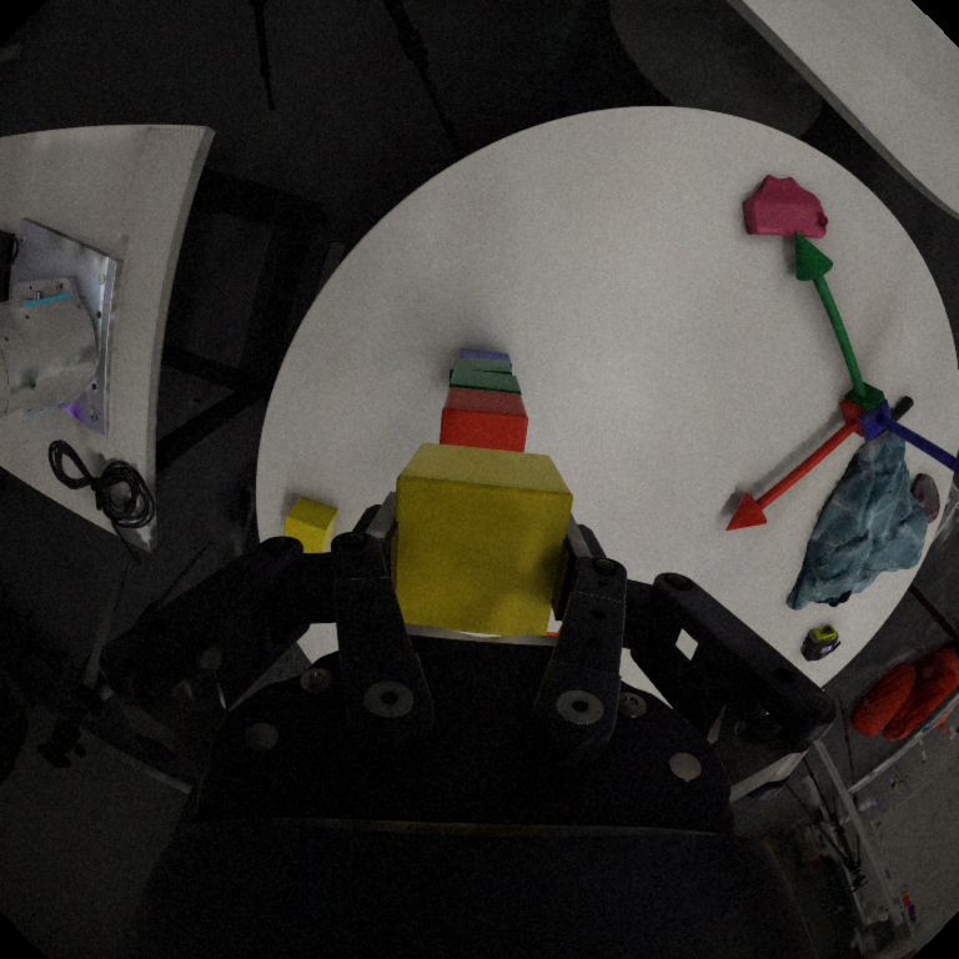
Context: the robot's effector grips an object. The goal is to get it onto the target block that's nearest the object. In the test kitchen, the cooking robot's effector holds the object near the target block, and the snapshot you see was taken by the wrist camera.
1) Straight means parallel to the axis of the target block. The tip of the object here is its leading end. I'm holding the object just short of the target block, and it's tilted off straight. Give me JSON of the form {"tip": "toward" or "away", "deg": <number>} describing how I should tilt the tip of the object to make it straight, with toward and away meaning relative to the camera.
{"tip": "toward", "deg": 10.4}

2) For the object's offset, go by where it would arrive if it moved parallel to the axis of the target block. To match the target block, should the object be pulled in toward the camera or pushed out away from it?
Pushed out

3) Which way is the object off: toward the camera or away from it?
Toward the camera, 13.6 mm.

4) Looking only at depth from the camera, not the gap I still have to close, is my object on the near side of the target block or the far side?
It's on the near side.
